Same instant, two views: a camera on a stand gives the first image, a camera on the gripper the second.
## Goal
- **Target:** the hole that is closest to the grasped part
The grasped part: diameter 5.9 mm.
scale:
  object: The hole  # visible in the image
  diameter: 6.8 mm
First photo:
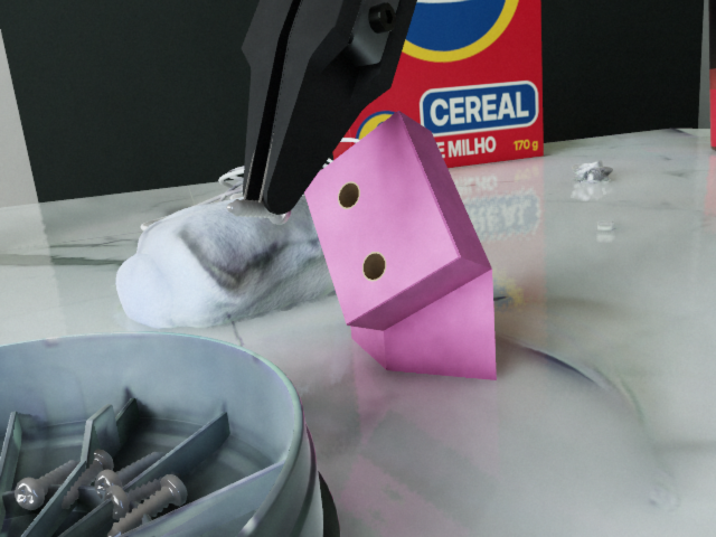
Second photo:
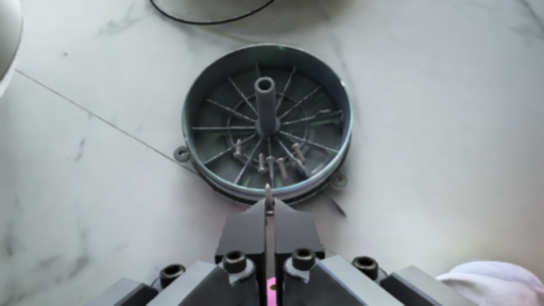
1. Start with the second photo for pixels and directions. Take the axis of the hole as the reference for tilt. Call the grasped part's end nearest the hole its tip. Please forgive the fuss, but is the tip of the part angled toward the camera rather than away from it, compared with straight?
Yes

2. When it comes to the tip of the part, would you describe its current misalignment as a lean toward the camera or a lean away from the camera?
Toward

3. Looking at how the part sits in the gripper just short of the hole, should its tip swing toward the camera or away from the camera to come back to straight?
Its tip should swing 11.4° away from the camera.

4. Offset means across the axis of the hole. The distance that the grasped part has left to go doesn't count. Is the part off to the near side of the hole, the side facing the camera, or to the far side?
near
